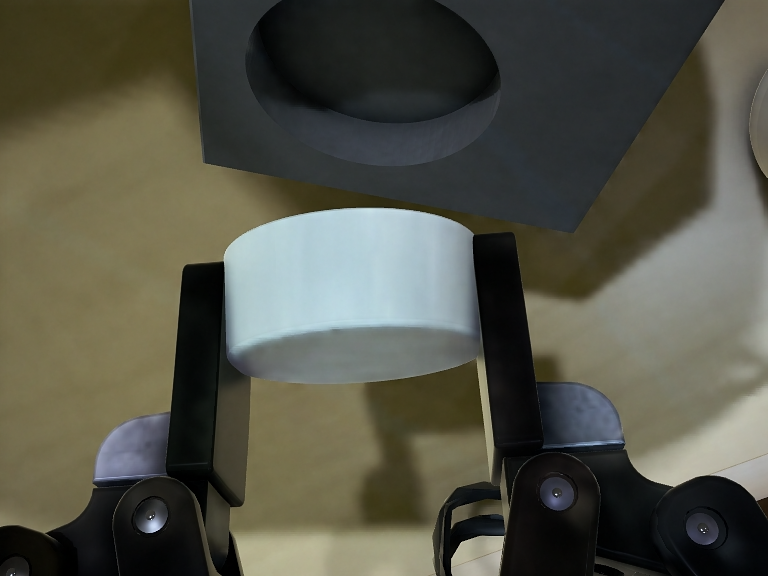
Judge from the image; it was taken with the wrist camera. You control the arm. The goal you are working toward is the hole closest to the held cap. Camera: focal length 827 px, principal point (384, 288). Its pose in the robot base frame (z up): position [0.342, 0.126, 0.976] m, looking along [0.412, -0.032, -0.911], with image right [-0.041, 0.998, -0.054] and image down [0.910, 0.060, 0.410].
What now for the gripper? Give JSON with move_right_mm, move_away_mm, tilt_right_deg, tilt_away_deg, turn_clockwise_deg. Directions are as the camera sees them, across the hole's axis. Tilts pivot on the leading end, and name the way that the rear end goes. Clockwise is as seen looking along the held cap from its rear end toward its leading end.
{"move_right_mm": -1.8, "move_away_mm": -13.6, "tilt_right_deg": -13, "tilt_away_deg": -11, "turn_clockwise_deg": 0}
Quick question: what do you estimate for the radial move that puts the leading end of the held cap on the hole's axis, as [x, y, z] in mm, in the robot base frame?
[-11.0, 0.0, 8.1]
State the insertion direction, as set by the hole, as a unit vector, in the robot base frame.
[-0.59, 0.06, -0.80]
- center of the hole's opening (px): (372, 86)
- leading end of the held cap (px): (352, 256)
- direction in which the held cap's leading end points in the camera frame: [-0.07, -0.95, 0.30]
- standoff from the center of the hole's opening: 0.0271 m
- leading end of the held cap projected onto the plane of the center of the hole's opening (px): (373, 136)
